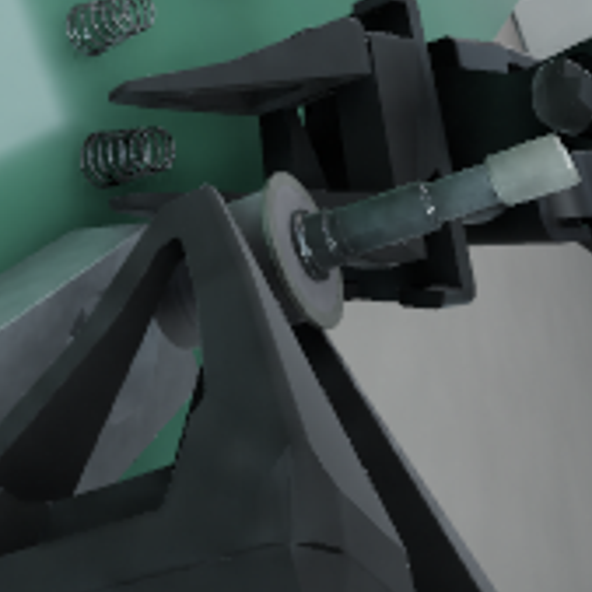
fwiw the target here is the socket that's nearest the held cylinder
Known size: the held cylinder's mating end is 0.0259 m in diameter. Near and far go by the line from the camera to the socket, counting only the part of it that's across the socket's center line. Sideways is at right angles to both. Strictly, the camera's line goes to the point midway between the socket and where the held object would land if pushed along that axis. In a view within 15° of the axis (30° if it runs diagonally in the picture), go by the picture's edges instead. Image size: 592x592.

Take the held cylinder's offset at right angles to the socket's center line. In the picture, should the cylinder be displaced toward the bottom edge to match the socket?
Yes

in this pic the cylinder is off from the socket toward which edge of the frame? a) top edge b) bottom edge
a

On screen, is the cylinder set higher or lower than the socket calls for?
higher

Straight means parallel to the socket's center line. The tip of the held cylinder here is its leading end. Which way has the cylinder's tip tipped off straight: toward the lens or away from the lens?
Toward the lens, by 7.0°.

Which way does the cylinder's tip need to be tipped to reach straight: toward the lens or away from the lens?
Away from the lens, by 7.0°.

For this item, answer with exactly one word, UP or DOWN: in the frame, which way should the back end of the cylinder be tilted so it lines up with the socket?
DOWN

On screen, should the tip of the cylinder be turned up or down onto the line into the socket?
up
